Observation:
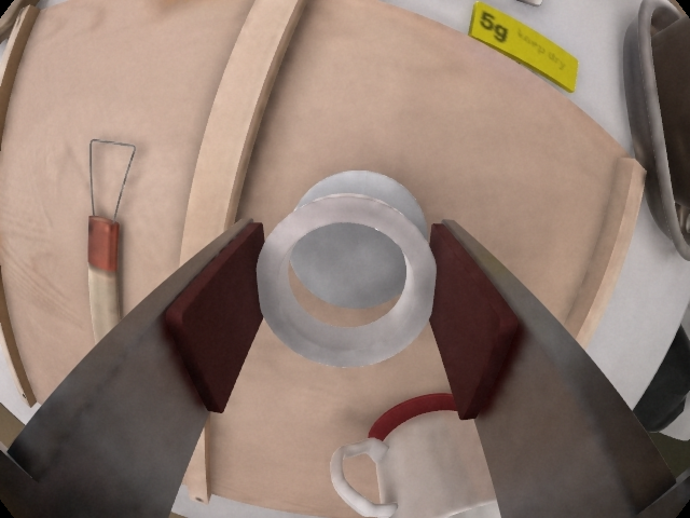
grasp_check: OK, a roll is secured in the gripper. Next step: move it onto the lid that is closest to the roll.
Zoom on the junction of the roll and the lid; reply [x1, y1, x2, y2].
[210, 130, 480, 400]
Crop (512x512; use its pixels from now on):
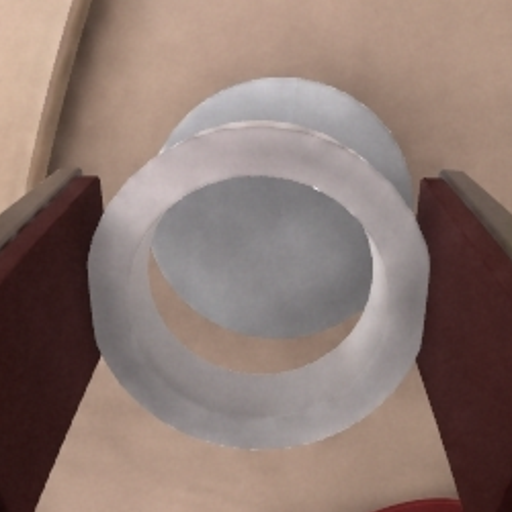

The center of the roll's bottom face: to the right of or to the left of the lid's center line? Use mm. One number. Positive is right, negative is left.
-6.0

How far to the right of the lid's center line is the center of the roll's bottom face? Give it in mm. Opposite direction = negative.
-6.0

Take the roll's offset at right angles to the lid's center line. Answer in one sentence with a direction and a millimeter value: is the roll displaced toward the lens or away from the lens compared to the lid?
It is displaced 3.1 mm away from the lens.

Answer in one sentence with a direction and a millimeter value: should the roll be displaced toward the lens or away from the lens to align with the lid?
It should be displaced 3.1 mm toward the lens.
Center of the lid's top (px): (283, 216)
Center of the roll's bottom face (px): (260, 274)
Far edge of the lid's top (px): (314, 337)
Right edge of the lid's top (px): (413, 182)
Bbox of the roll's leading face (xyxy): [111, 121, 410, 402]
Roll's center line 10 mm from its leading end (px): (258, 299)
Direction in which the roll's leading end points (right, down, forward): [0.03, -0.28, 0.96]

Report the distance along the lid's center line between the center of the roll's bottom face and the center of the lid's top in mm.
Hard to tell from nearly end-on: about 14 to 25 mm. A look from the side would help.
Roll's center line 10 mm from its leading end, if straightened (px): (264, 299)
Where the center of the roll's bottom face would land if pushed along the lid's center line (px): (254, 241)
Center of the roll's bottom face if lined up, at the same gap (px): (294, 244)
